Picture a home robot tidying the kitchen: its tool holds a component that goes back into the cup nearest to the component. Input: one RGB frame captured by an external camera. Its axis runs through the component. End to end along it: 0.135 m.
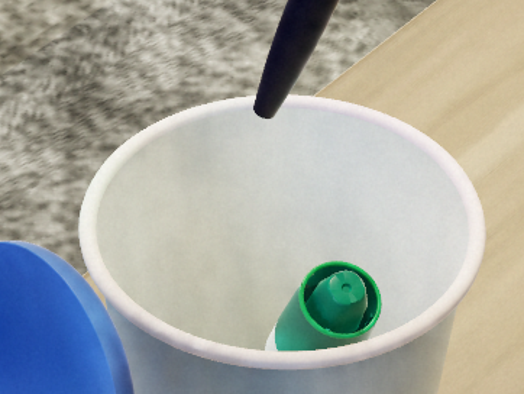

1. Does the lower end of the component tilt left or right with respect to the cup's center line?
Left
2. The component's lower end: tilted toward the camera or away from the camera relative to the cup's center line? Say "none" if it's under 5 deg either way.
Away
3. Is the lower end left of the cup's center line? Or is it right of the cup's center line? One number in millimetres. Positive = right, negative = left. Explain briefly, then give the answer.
Lower end at [264, 110], cup at [284, 220]
Gap along the axis ≈ 27.7 mm
Pushed straight in, it lands at [262, 209]
Its miss has a component of 21.9 px left
Scale that way ≈ 4.58 px/mm
Offset = 21.9 / 4.58 = 4.8 mm
Answer: -4.8
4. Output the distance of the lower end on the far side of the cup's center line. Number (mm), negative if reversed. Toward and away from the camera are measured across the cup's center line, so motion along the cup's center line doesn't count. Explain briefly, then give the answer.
Lower end at [264, 110], cup at [284, 220]
Gap along the axis ≈ 27.7 mm
Pushed straight in, it lands at [262, 209]
Its miss has a component of 11.2 px away from the camera
Scale that way ≈ 2.97 px/mm
Offset = 11.2 / 2.97 = 3.8 mm
Answer: 3.8
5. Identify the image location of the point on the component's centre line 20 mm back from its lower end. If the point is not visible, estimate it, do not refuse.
[292, 46]
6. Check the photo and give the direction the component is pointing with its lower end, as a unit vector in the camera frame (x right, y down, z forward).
[-0.31, 0.63, 0.71]
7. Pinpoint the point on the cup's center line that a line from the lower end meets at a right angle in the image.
[286, 121]
